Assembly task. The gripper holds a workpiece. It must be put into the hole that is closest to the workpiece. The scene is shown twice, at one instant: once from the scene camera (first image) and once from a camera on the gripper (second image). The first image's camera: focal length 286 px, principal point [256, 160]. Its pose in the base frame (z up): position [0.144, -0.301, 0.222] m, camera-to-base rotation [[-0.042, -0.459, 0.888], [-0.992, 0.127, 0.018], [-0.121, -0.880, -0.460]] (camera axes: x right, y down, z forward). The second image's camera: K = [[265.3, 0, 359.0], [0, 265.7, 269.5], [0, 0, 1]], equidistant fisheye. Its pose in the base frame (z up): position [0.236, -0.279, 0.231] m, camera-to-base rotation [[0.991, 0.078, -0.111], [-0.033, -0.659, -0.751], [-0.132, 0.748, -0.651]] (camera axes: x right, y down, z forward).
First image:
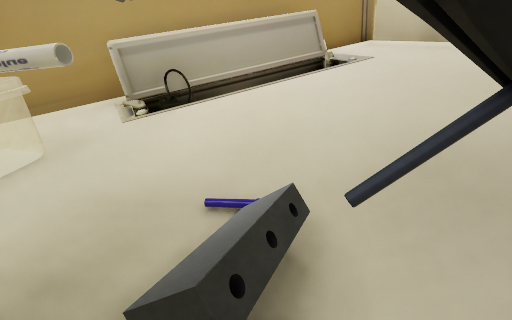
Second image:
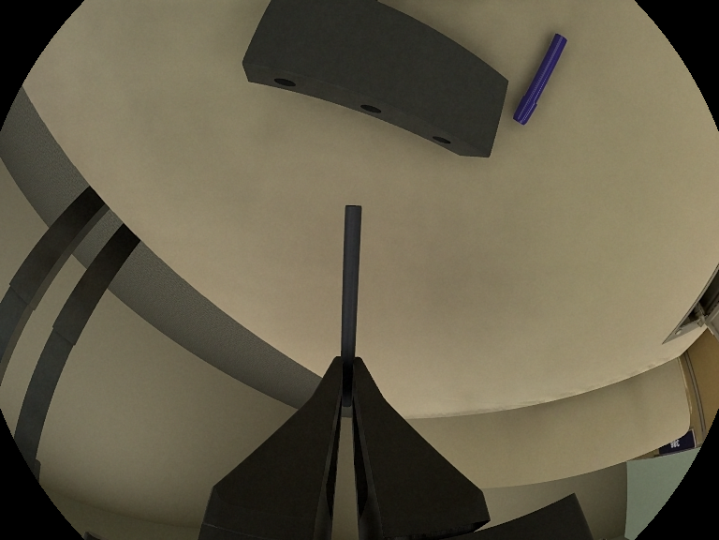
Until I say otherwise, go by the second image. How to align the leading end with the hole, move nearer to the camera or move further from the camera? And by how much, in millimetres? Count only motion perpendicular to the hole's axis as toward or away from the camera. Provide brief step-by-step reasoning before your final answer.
The second image: leading end at [353, 205], hole at [370, 108]
The first image: leading end at [348, 201], hole at [271, 239]
Let g be the gap along the axis, d the offset away from the second image's camera, and s the offset to the right in the second image
s ≈ 3.9 mm
In the second image it looks 31.3 mm out along the axis: 0.96 g + 0.28 d - 0.01 s = 31.3
In the first image it looks -2.1 mm across the axis (down is positive): 0.83 d - 0.56 s = -2.1
Solving: g = 32.6 mm, d = 0.1 mm
Answer: 0.1 mm nearer

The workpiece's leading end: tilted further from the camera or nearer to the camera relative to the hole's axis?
Further

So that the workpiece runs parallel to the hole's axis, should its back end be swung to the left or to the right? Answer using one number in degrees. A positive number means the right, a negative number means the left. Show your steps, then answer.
Leading end at [353, 205]
50 mm back along its center line: [348, 341]
If it were straight, that would be at [317, 333]
The difference has a component of 31.3 px to the right
At about 2.61 px/mm, that's 31.3 / 2.61 = 12.0 mm
Its back end leans asin(12.0 / 50) = 14° that way, so its leading end points to the left
Answer: -14
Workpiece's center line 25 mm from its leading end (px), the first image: [415, 157]
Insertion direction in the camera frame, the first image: [-0.76, 0.45, 0.47]
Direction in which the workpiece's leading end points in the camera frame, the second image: [0.05, -0.96, -0.26]
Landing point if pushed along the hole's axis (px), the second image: [382, 112]
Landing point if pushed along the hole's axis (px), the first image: [273, 232]
